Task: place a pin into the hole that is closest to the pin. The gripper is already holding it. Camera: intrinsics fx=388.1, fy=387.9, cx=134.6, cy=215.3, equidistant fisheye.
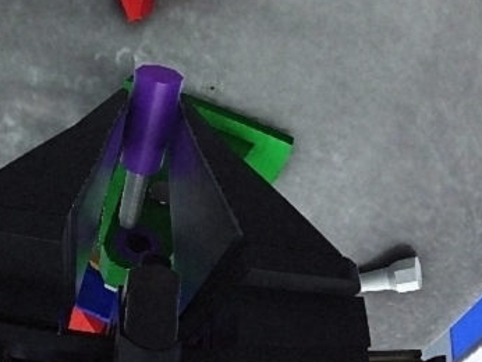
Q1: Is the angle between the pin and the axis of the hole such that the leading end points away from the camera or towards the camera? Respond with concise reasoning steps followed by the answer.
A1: If it were straight, the pin would be seen about 43° from end-on
It's seen about 48° from end-on
Its tail end leans 48 - 43 = 5° away from the camera, so its leading end points towards the camera
=> towards
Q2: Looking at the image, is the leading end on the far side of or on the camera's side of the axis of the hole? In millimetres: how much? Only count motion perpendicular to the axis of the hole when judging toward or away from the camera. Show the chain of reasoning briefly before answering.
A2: Leading end at x=127, y=224, hole at x=137, y=243
Gap along the axis ≈ 1.9 mm
Pushed straight in, it lands at x=126, y=227
Its miss has a component of 13.6 px away from the camera
Scale that way ≈ 1.91 px/mm
Offset = 13.6 / 1.91 = 7.1 mm
=> far side, 7.1 mm
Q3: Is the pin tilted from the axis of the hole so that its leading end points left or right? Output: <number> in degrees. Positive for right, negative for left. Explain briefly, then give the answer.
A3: Leading end at x=127, y=224
50 mm back along its center line: x=152, y=110
If it were straight, that would be at x=150, y=115
The difference has a component of 0.1 px right
At about 3.2 px/mm, that's 0.1 / 3.2 = 0.0 mm
Its tail end leans asin(0.0 / 50) = 0° that way
=> 0
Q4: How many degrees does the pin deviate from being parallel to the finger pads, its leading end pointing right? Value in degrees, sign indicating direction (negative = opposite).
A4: -1
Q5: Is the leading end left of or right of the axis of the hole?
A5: left
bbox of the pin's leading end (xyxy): [119, 218, 135, 229]
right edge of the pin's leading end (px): x=135, y=225
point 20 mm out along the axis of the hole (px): x=147, y=207
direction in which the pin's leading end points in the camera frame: [-0.17, 0.74, 0.66]
